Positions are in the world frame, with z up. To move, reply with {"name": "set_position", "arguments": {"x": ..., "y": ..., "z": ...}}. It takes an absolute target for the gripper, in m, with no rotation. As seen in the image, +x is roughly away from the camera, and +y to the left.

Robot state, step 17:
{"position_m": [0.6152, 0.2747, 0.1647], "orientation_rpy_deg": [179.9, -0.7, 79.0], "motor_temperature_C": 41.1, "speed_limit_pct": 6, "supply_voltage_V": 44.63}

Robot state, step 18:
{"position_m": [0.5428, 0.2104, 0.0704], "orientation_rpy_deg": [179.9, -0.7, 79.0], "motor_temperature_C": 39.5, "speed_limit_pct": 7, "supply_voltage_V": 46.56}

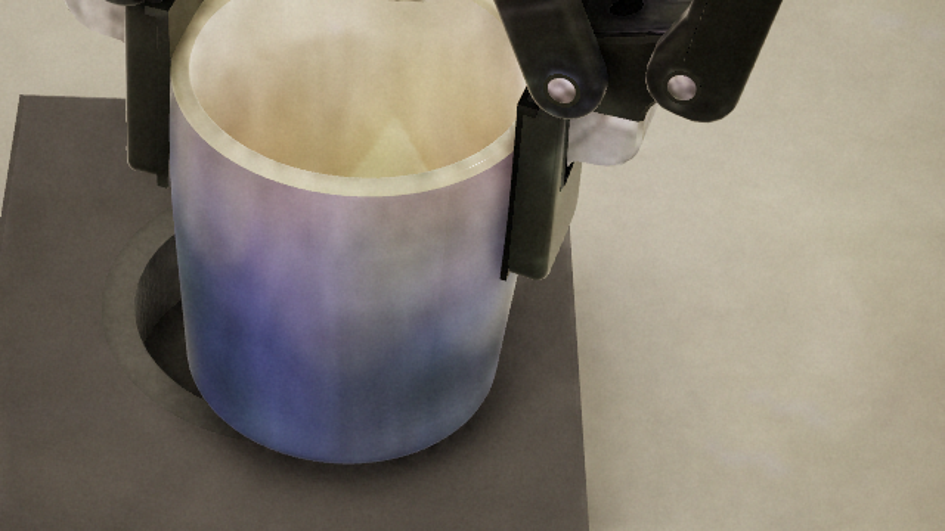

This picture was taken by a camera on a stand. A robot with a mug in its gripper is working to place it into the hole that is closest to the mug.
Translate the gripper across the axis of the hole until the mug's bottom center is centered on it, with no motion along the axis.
{"name": "set_position", "arguments": {"x": 0.5575, "y": 0.2205, "z": 0.0704}}

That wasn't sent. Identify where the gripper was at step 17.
[0.6152, 0.2747, 0.1647]

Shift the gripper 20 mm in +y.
{"name": "set_position", "arguments": {"x": 0.5428, "y": 0.2304, "z": 0.0704}}
